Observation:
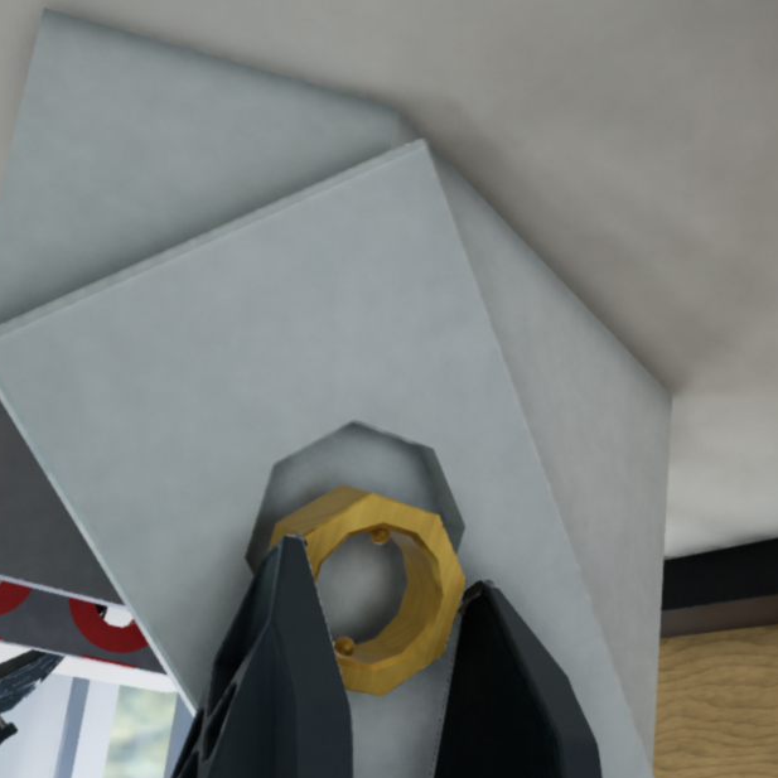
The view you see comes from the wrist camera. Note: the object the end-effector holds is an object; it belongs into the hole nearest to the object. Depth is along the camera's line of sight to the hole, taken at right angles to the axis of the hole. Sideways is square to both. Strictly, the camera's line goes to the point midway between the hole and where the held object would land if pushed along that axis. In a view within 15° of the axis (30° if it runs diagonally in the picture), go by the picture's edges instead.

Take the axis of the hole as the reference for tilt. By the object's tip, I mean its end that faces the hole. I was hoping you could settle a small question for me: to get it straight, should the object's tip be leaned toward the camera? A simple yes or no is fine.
No

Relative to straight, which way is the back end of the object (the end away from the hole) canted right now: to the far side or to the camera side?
Far side

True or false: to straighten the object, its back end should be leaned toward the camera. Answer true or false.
true

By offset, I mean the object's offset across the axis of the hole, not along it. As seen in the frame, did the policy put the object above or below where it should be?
Below
